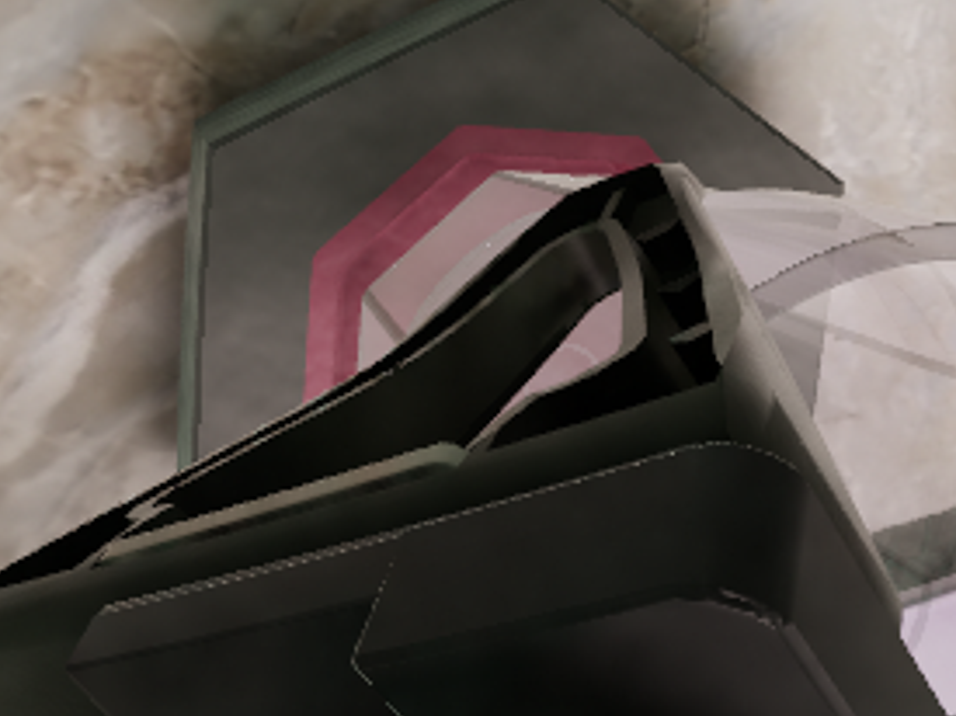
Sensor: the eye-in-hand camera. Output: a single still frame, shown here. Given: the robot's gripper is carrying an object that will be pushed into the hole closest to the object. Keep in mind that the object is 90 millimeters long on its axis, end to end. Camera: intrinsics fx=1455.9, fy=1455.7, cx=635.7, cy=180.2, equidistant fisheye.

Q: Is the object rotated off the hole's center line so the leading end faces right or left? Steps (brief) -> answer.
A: Leading end at [553, 375]
10 mm back along its center line: [579, 396]
If it were straight, that would be at [575, 395]
The difference has a component of 4.6 px right
At about 6.64 px/mm, that's 4.6 / 6.64 = 0.7 mm
Its back end leans asin(0.7 / 10) = 4° that way, so its leading end points left
Answer: left

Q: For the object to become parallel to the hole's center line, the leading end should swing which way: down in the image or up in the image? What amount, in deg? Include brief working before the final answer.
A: Leading end at [553, 375]
10 mm back along its center line: [579, 396]
If it were straight, that would be at [575, 395]
The difference has a component of 2.1 px down in the image
At about 6.6 px/mm, that's 2.1 / 6.6 = 0.3 mm
Its back end leans asin(0.3 / 10) = 2° that way, so its leading end points up in the image
Answer: down, 2 degrees

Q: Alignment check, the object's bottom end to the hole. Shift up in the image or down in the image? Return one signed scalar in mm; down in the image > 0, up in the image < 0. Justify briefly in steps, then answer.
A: Leading end at [553, 375], hole at [531, 355]
Gap along the axis ≈ 18.2 mm
Pushed straight in, it lands at [518, 344]
Its miss has a component of 12.6 px up in the image
Scale that way ≈ 5.93 px/mm
Offset = 12.6 / 5.93 = 2.1 mm
Answer: 2.1

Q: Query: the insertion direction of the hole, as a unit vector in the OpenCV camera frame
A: [-0.36, -0.16, 0.92]

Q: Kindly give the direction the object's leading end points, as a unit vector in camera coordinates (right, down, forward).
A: [-0.42, -0.18, 0.89]

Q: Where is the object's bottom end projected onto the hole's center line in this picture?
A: [566, 387]
